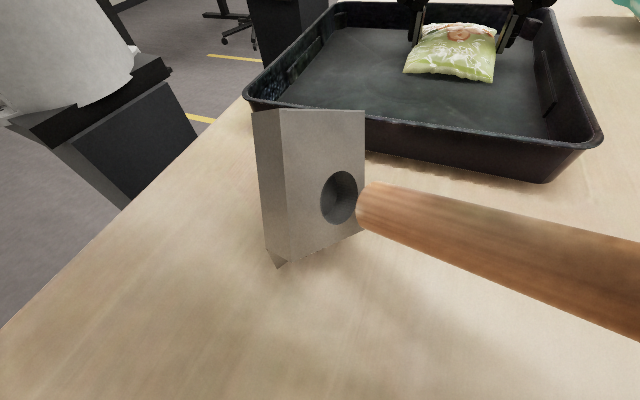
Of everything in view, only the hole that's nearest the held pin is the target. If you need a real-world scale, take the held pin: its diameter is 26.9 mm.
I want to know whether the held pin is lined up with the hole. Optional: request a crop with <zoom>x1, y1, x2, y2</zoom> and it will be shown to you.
<zoom>200, 30, 570, 400</zoom>
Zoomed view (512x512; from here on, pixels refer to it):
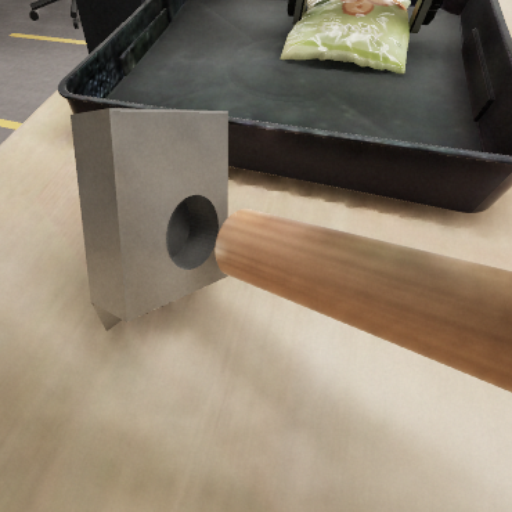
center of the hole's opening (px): (194, 232)
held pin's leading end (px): (234, 241)
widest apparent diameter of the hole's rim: 76 px
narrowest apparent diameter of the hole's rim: 51 px
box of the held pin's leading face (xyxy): [212, 208, 254, 272]
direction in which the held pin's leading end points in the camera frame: [-0.67, -0.25, 0.70]
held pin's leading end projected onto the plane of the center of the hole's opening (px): (207, 235)
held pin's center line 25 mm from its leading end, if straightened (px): (294, 253)
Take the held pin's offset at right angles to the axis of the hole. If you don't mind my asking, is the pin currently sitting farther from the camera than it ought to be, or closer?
farther
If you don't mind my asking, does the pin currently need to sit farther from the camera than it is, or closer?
closer
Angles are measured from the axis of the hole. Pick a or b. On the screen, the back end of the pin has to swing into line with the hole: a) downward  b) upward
b
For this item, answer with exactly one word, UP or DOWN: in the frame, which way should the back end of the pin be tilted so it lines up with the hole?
UP
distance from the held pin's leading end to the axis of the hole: 8.7 mm
